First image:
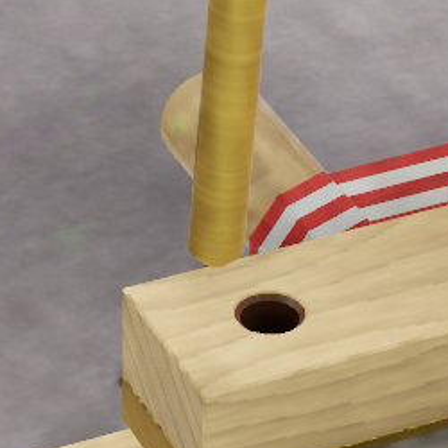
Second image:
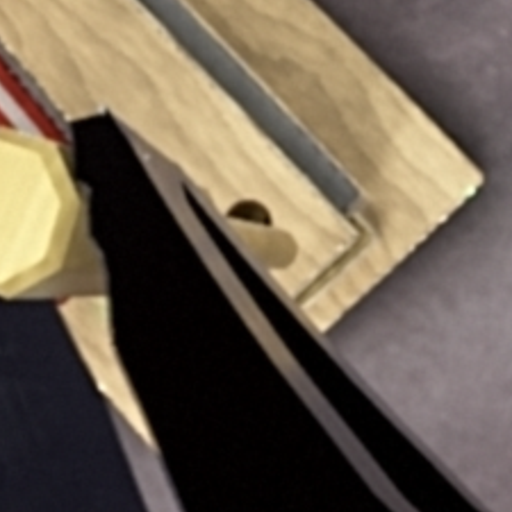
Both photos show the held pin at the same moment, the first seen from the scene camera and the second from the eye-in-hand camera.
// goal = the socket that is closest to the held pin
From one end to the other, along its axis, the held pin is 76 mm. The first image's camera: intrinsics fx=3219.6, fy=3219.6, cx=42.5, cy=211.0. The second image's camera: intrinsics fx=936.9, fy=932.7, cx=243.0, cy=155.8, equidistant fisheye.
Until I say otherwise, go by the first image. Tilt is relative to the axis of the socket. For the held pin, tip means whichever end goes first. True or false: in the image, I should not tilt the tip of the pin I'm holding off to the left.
True
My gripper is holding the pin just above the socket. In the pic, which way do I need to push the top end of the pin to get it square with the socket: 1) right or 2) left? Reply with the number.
2
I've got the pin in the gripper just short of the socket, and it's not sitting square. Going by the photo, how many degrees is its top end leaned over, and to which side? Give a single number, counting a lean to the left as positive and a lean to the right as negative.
-4°
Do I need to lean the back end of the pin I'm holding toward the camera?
Yes.
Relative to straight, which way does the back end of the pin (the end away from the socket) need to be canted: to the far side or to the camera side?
Camera side
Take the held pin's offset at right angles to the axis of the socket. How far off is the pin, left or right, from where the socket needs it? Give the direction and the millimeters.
6.1 mm left
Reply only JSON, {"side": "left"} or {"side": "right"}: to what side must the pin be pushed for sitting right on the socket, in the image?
{"side": "right"}
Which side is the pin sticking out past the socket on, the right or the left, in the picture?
left
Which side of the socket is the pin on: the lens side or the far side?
the lens side
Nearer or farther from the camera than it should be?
nearer
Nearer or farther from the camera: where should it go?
farther
